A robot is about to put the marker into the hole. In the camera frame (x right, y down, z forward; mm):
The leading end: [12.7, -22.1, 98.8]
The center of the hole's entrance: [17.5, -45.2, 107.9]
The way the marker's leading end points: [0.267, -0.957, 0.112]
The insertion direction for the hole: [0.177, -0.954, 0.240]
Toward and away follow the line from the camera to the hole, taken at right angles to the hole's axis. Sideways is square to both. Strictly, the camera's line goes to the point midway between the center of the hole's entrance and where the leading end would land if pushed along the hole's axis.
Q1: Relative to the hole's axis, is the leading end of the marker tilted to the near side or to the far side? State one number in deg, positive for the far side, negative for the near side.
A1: -7
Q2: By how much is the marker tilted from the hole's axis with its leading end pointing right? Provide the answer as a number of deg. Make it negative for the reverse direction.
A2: 6
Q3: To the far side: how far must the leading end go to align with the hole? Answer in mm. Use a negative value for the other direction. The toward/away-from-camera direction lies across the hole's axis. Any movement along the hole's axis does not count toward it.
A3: 3.1
